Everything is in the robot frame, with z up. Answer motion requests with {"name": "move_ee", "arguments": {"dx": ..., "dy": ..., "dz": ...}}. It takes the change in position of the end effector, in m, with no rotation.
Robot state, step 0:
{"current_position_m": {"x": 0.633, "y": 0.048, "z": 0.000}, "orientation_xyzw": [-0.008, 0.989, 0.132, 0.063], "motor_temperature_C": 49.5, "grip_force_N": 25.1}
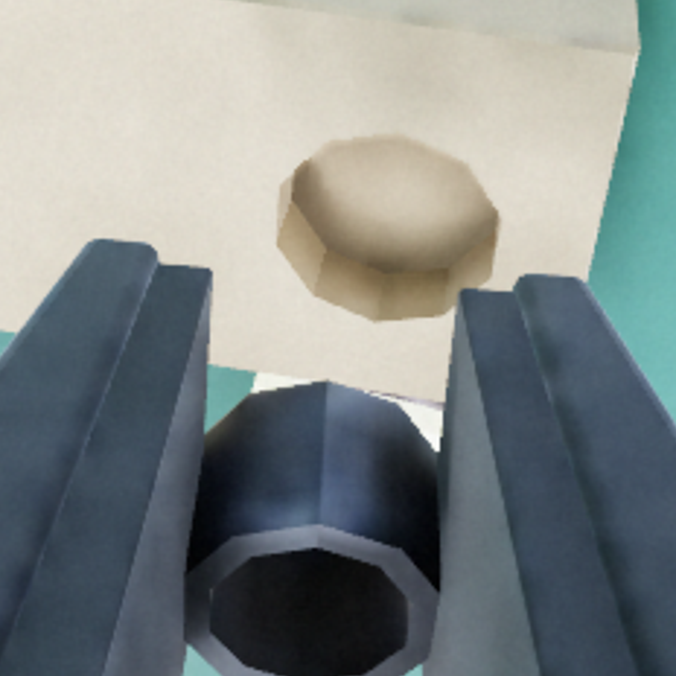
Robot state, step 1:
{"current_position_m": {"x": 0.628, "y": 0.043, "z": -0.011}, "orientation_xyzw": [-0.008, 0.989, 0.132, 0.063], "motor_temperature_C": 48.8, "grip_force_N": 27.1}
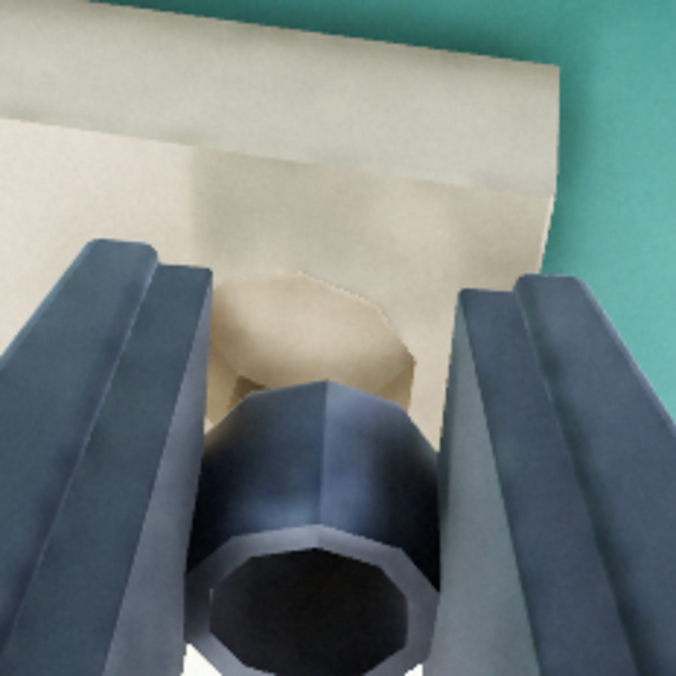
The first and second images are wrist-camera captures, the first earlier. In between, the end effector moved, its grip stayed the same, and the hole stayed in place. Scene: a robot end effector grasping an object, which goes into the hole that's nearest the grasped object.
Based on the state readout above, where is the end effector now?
{"x": 0.628, "y": 0.043, "z": -0.011}
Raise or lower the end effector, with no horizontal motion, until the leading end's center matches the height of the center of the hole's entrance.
{"name": "move_ee", "arguments": {"dx": 0.000, "dy": 0.000, "dz": -0.012}}
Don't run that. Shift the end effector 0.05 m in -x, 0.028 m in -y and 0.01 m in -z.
{"name": "move_ee", "arguments": {"dx": -0.050, "dy": -0.028, "dz": -0.010}}
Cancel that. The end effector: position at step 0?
{"x": 0.633, "y": 0.048, "z": 0.000}
